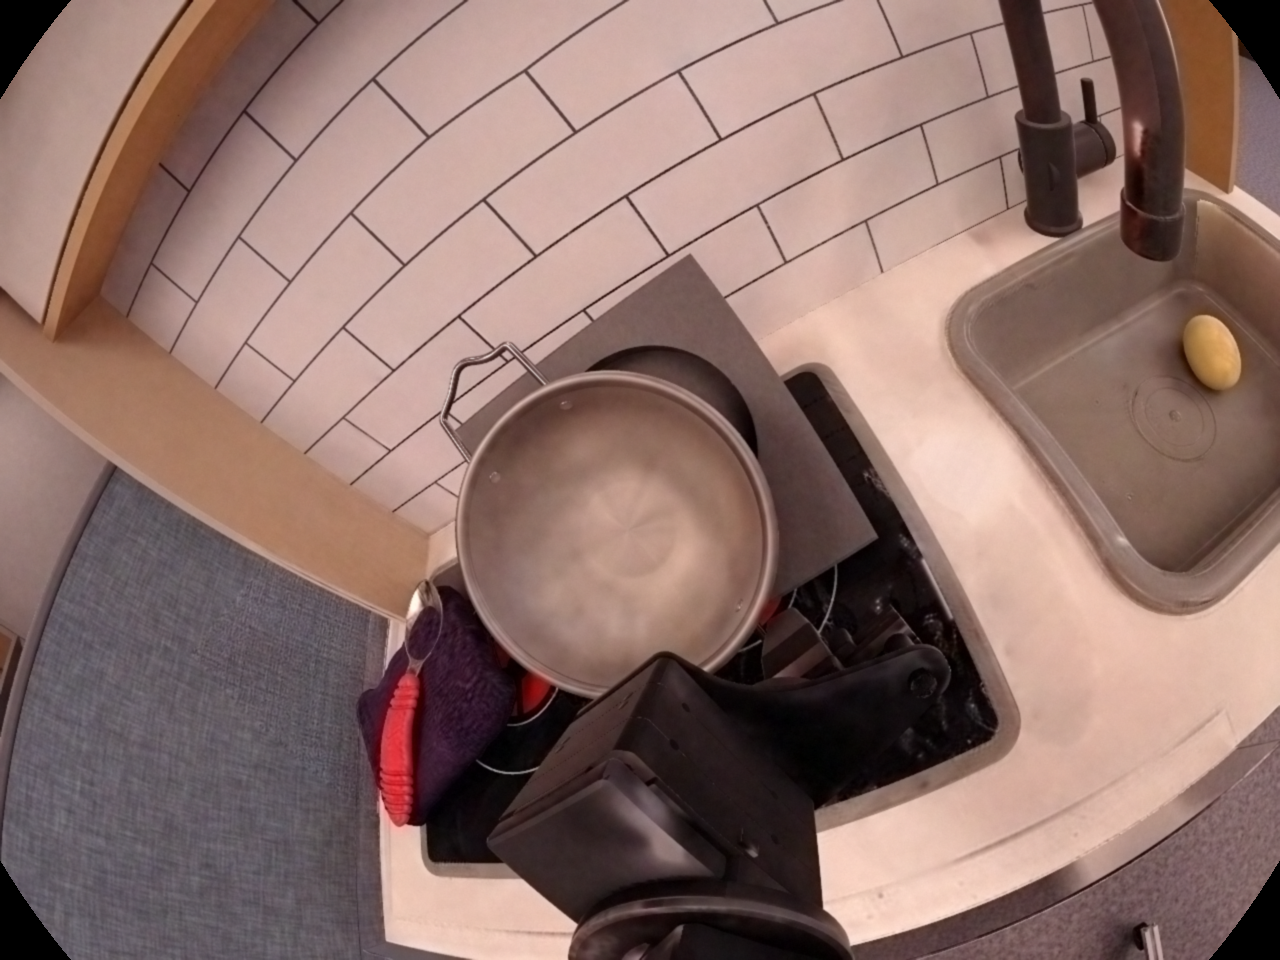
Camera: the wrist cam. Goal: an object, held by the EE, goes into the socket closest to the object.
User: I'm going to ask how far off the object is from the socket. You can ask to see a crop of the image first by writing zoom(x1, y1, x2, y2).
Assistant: zoom(410, 270, 950, 810)
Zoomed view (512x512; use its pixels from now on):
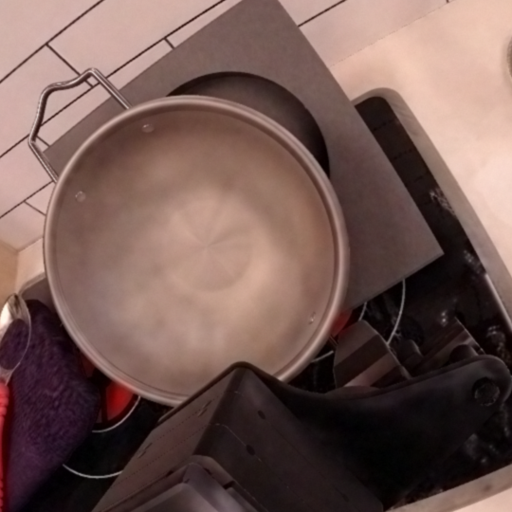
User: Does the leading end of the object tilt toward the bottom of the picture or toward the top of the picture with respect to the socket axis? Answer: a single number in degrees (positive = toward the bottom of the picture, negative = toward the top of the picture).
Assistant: 1
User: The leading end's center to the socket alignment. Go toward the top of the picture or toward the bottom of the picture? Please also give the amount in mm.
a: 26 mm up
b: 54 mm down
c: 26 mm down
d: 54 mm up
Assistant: a
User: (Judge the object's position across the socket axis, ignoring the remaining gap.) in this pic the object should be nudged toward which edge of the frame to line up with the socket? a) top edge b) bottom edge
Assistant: a
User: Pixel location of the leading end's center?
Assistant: (206, 246)
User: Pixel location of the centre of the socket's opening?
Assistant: (226, 172)
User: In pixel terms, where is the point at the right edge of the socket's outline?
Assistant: (329, 173)
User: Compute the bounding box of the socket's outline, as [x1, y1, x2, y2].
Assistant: [132, 72, 329, 274]
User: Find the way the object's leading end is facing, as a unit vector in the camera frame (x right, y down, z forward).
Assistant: [0.22, -0.05, 0.97]
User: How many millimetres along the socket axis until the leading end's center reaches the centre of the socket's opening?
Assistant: Hard to tell from nearly end-on: roughly 7 to 26 mm. A look from the side would settle it.
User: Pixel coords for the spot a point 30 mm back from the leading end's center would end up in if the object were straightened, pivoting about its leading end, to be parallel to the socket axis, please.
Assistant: (180, 261)
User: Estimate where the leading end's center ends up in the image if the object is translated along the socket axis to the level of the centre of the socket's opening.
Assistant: (214, 241)
